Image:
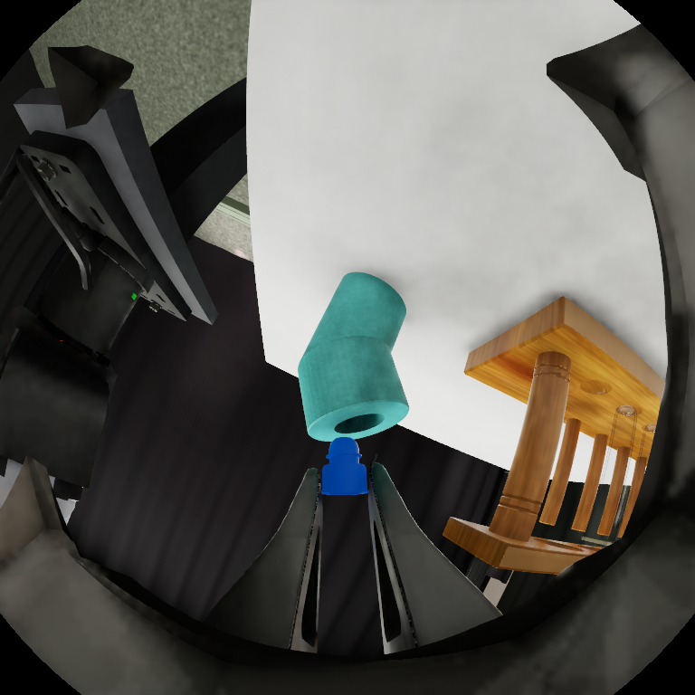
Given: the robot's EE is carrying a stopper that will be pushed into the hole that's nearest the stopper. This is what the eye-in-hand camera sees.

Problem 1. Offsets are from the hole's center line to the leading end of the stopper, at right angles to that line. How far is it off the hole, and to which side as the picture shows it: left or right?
7.1 mm to the left

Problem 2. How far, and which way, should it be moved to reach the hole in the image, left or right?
7.1 mm right

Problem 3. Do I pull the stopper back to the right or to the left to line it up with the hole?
right

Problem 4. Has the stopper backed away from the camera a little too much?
No

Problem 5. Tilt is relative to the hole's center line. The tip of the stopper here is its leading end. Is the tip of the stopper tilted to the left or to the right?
The tip is tilted to the right.
